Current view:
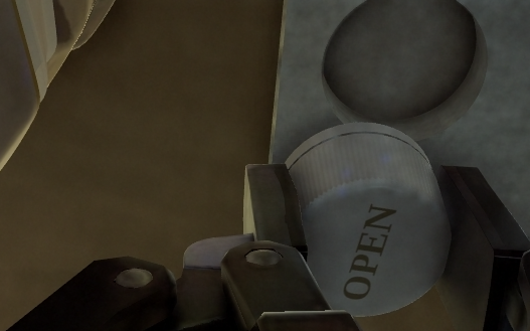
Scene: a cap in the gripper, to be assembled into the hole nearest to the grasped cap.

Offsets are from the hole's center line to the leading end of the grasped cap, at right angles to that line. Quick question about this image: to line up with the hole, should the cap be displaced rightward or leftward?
It should be displaced rightward.
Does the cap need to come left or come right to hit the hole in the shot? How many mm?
Right, 14.1 mm
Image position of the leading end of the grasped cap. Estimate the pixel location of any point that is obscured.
[352, 193]
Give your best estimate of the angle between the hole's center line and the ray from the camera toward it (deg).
20 degrees
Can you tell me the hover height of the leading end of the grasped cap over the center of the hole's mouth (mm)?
13.7 mm
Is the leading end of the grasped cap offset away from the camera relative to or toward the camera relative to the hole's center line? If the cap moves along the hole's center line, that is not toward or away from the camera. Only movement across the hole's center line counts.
away
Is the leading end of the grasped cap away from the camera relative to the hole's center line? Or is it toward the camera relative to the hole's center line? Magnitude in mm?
away, 17.8 mm
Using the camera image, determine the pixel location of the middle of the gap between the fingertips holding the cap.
[356, 213]
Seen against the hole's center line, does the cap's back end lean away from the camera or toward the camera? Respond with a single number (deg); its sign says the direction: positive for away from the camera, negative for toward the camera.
5
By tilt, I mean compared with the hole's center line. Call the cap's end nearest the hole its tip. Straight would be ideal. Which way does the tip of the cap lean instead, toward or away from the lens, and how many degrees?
Toward the lens, 5°
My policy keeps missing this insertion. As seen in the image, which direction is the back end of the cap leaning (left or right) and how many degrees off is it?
Right, 4 degrees
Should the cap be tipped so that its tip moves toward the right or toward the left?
Its tip should move toward the right.
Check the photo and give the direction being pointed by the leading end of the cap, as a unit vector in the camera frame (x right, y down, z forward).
[0.04, -0.55, 0.84]
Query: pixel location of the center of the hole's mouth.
[403, 69]
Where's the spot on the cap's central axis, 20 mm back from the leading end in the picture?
[368, 249]
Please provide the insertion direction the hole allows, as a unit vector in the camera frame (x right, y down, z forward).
[0.13, -0.49, 0.86]
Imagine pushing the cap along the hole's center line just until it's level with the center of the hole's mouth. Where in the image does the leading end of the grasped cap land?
[349, 164]
